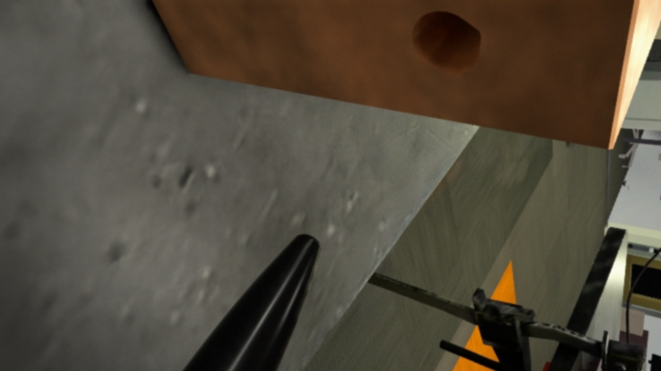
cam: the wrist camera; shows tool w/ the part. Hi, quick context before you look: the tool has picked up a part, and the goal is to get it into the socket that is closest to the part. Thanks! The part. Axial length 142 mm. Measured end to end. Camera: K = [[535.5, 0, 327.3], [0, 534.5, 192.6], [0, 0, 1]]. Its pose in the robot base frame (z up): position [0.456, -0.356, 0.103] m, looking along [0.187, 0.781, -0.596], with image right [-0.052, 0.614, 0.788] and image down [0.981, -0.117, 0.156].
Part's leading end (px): (310, 241)
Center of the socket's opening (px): (446, 43)
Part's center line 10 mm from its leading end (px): (272, 304)
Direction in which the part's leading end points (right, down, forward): [0.45, -0.73, 0.52]
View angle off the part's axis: 64.3°
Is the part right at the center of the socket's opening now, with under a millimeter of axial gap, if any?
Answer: No
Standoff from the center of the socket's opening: 34.5 mm
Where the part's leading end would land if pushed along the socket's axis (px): (421, 83)
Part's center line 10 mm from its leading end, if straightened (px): (267, 301)
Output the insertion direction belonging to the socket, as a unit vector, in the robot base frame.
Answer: [-0.63, 0.78, 0.00]
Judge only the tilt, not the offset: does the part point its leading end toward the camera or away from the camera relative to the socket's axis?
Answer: Away
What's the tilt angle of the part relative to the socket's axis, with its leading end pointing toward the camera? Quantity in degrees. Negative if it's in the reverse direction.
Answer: -1.6
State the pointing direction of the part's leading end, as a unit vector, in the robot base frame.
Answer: [-0.64, 0.76, -0.07]
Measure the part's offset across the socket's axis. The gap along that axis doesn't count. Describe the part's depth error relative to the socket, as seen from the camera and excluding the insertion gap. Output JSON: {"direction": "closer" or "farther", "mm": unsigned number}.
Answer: {"direction": "farther", "mm": 9.7}
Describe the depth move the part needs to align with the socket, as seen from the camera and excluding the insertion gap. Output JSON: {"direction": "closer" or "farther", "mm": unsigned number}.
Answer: {"direction": "closer", "mm": 9.7}
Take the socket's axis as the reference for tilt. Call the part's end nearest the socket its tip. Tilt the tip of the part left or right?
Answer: Right
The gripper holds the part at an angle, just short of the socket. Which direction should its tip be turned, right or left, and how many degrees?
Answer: Right, 3.8 degrees
